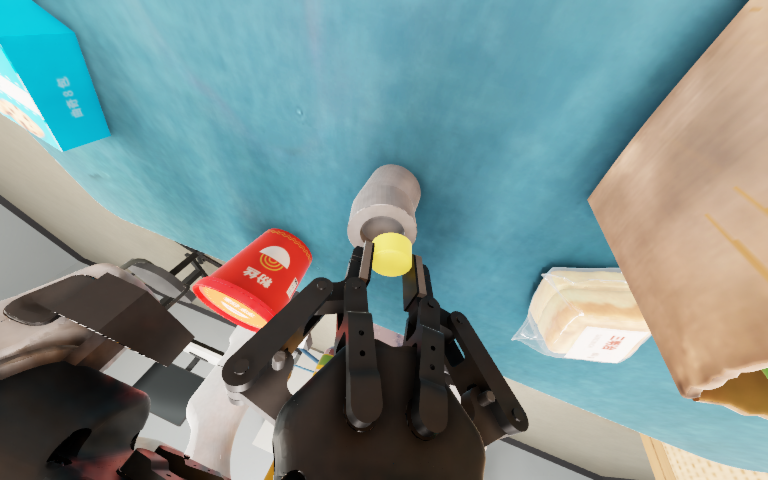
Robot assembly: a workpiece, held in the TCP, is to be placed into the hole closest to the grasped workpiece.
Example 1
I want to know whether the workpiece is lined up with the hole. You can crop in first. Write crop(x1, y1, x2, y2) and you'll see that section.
crop(330, 190, 460, 320)
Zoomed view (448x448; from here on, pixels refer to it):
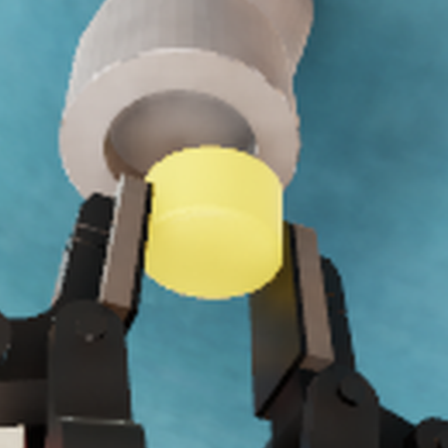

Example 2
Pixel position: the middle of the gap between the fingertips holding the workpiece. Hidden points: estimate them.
[204, 250]

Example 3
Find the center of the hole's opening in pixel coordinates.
[180, 152]

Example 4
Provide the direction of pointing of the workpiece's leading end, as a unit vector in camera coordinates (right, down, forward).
[0.07, -0.72, 0.69]

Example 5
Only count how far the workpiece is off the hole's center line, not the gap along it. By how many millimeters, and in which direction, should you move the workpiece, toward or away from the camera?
1.9 mm away from the camera

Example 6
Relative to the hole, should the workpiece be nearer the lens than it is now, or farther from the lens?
Farther

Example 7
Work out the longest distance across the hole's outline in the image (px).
153 px

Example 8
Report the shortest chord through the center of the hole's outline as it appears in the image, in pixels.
118 px

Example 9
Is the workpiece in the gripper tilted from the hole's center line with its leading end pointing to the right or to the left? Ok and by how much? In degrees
right, 3 degrees

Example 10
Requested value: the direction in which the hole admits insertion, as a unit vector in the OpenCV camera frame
[0.01, -0.66, 0.75]

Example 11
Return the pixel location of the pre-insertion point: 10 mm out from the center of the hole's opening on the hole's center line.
[179, 180]

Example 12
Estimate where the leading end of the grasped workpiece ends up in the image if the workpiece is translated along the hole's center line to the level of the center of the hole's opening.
[211, 146]

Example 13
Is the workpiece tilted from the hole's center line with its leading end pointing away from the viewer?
no

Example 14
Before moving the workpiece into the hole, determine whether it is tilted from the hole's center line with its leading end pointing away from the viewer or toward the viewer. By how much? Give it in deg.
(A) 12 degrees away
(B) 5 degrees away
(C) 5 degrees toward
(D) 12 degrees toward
C

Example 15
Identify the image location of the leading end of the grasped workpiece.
[212, 196]

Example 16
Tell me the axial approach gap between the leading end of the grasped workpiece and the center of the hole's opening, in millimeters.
17.5 mm

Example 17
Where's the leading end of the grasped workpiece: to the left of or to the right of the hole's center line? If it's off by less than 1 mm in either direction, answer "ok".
right

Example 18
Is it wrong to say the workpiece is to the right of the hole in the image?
No
